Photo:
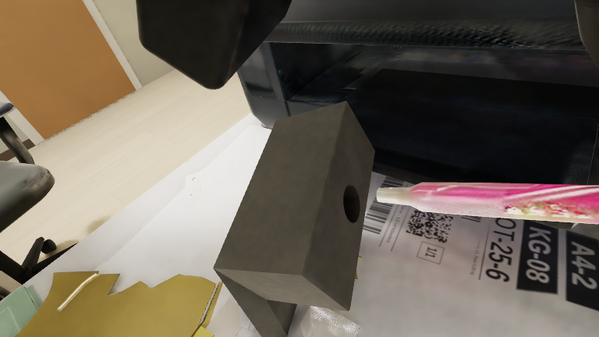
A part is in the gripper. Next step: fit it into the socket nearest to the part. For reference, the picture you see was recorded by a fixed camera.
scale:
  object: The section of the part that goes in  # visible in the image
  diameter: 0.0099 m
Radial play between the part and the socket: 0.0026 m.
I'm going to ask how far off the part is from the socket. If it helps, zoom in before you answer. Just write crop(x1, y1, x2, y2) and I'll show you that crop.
crop(270, 110, 470, 310)
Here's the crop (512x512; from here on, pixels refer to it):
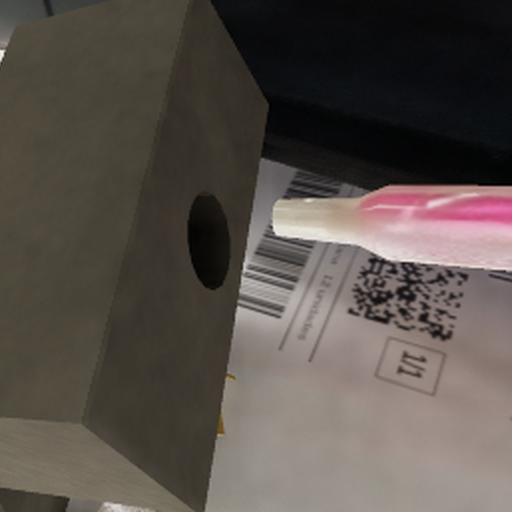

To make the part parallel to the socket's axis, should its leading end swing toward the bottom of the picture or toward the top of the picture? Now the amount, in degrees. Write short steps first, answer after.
Leading end at (279, 217)
20 mm back along its center line: (427, 224)
If it were straight, that would be at (427, 205)
The difference has a component of 19.0 px toward the bottom of the picture
At about 7.81 px/mm, that's 19.0 / 7.81 = 2.4 mm
Its rear end leans asin(2.4 / 20) = 7° that way, so its leading end points toward the top of the picture
Answer: 7° down

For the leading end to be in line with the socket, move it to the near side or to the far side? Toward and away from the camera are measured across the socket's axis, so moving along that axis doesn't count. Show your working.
Leading end at (279, 217), socket at (210, 240)
Gap along the axis ≈ 12.7 mm
Pushed straight in, it lands at (199, 224)
Its miss has a component of 9.0 px to the near side
Scale that way ≈ 2.8 px/mm
Offset = 9.0 / 2.8 = 3.2 mm
Answer: Far side
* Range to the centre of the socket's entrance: 12.6 cm
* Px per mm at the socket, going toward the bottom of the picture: 6.5
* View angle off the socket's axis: 65°
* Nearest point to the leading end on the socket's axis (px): (288, 234)
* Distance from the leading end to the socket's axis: 4.1 mm
